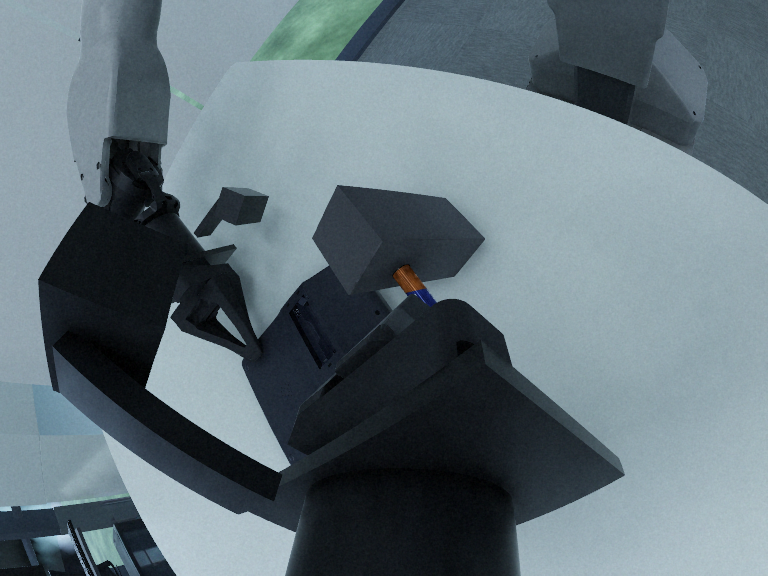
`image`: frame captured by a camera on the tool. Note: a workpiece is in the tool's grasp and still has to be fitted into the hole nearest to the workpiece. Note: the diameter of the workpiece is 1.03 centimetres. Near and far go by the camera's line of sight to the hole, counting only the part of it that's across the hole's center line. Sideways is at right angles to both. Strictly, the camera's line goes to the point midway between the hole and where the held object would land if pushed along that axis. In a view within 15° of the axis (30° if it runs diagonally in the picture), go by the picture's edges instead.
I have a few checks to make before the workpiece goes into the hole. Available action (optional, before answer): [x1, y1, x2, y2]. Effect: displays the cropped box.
[360, 230, 460, 330]
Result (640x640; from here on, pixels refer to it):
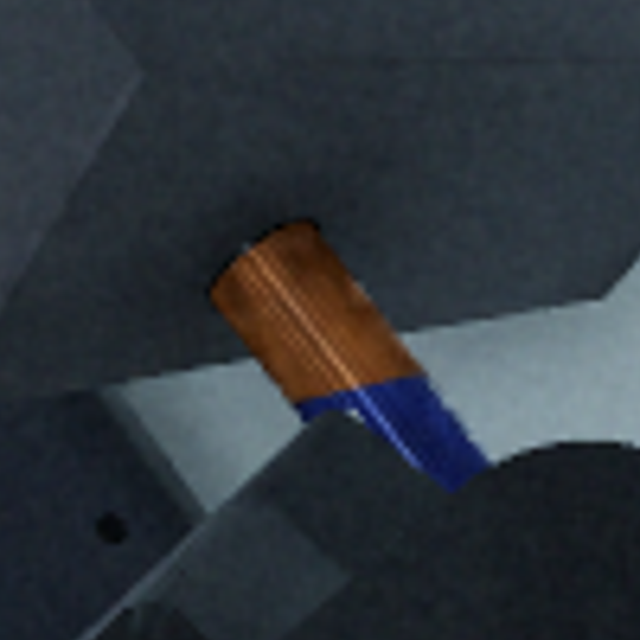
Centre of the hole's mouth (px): (264, 267)
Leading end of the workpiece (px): (251, 249)
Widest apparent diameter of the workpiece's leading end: 126 px
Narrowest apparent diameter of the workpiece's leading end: 33 px
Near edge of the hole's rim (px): (245, 243)
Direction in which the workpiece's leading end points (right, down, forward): [-0.58, -0.78, 0.24]

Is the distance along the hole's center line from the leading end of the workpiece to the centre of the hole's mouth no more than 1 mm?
Yes
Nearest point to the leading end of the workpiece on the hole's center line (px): (267, 271)
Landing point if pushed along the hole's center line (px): (248, 244)

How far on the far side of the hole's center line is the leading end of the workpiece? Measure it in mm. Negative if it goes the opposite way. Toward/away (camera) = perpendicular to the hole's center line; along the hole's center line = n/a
-5.3

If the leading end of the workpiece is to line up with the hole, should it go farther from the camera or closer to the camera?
Farther

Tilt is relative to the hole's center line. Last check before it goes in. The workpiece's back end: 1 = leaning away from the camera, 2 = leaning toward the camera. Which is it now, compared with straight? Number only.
1

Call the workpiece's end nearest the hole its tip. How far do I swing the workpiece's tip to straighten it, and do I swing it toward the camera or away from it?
10°, away from the camera
